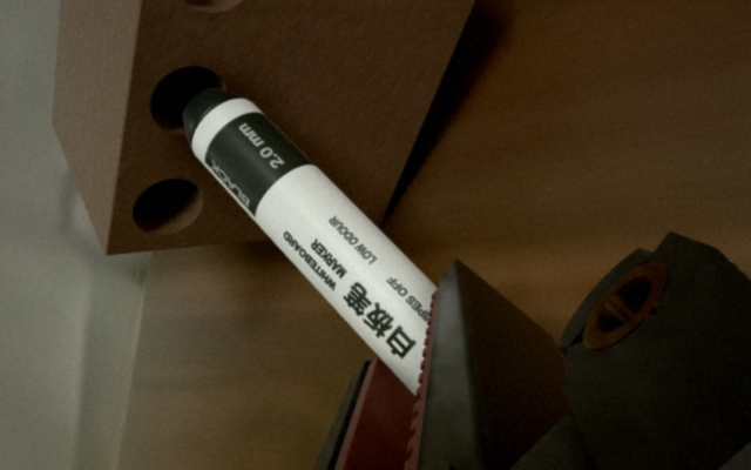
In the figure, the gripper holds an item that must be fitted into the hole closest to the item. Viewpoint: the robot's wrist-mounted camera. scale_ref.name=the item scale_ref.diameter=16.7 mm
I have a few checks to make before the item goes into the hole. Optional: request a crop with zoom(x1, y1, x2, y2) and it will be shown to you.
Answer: zoom(80, 20, 410, 350)
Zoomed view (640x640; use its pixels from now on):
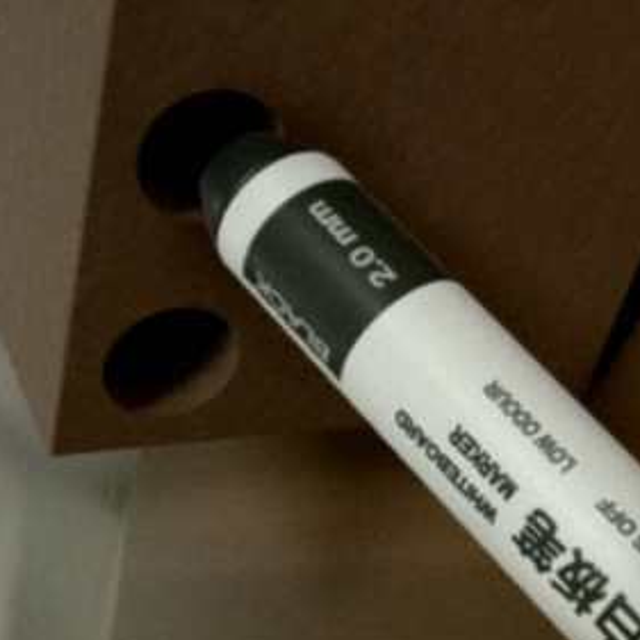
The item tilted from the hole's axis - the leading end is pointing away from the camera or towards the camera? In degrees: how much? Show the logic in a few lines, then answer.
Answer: If it were straight, the item would be seen about 37° from end-on
It's seen about 54° from end-on
Its rear end leans 54 - 37 = 17° away from the camera, so its leading end points towards the camera
Answer: towards, 17°
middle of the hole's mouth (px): [213, 159]
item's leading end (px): [239, 168]
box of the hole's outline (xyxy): [136, 89, 286, 224]
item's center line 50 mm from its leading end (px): [532, 475]
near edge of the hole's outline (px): [175, 102]
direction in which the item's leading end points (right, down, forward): [-0.67, -0.67, 0.32]
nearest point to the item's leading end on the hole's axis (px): [225, 177]
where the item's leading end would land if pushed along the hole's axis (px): [227, 150]
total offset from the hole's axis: 1.8 mm
